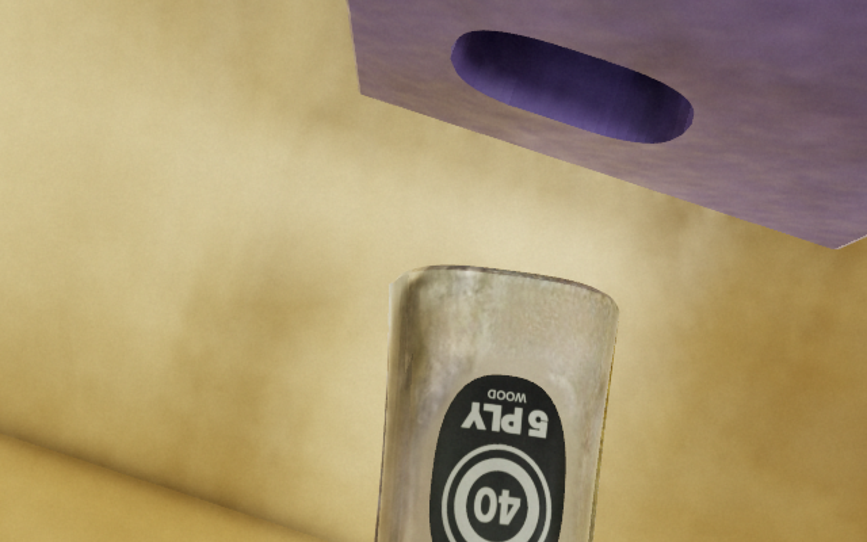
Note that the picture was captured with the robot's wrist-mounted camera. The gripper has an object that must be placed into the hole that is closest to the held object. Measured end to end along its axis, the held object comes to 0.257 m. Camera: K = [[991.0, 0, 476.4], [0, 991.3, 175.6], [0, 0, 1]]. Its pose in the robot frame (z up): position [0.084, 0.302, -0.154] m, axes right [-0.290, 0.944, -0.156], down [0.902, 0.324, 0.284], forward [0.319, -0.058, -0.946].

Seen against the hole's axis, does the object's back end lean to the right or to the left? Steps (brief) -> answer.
Leading end at (503, 299)
30 mm back along its center line: (478, 509)
If it were straight, that would be at (439, 505)
The difference has a component of 38.3 px to the right
At about 7.46 px/mm, that's 38.3 / 7.46 = 5.1 mm
Its back end leans asin(5.1 / 30) = 10° that way, so its leading end points to the left
Answer: right
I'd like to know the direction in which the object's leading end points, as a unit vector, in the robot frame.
[-0.65, -0.19, -0.74]
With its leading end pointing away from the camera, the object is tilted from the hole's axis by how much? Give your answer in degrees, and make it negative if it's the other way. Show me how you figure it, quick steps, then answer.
If it were straight, the object would be seen about 81° from end-on
It's seen about 67° from end-on
Its back end leans 81 - 67 = 14° nearer to the camera, so its leading end points further from the camera
Answer: 14
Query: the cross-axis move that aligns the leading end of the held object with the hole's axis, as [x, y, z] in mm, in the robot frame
[-2.7, -0.1, 4.0]
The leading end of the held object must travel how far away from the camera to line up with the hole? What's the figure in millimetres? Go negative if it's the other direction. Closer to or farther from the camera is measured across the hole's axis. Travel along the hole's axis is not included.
-4.8
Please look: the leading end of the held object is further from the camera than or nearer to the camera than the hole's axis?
further
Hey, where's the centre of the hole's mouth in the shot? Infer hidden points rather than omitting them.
(569, 90)
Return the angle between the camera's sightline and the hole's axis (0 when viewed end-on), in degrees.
68
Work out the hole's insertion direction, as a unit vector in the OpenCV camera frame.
[0.31, -0.91, 0.27]
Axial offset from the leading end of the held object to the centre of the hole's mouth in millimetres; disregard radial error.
32.3 mm
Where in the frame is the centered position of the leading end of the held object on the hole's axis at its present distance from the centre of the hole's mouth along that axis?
(505, 294)
